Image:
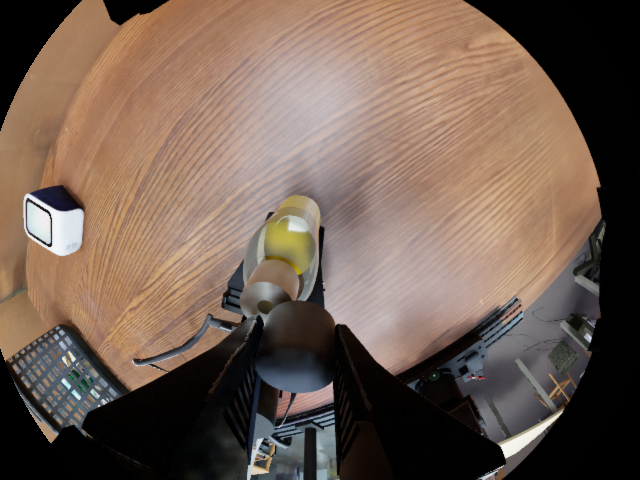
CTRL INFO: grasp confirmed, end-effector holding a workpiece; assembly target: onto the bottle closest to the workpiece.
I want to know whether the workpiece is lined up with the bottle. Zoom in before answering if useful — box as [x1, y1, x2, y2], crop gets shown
[210, 240, 400, 430]
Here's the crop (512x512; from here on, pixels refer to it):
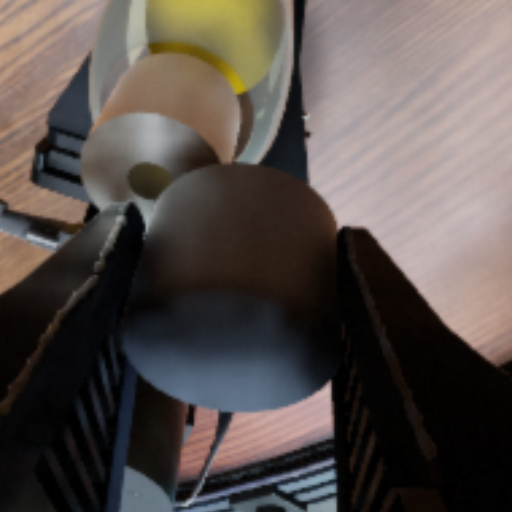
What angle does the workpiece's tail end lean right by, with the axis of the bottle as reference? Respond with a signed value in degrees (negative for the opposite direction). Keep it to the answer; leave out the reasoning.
0
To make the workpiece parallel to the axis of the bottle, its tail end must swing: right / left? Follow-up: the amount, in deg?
0°
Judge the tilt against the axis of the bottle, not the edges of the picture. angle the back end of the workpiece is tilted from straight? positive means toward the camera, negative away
-2°
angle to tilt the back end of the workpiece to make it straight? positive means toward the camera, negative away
+2°
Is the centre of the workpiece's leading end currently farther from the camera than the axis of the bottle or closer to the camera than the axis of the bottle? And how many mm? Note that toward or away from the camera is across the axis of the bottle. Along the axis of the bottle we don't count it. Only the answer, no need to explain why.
Farther, 4 mm
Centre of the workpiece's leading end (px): (243, 238)
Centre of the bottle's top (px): (150, 181)
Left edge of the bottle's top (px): (77, 161)
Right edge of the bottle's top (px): (224, 200)
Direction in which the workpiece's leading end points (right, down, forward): [0.01, -0.35, 0.94]
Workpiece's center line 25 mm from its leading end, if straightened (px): (230, 348)
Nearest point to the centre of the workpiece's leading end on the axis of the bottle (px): (144, 196)
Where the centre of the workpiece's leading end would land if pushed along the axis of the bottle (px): (245, 222)
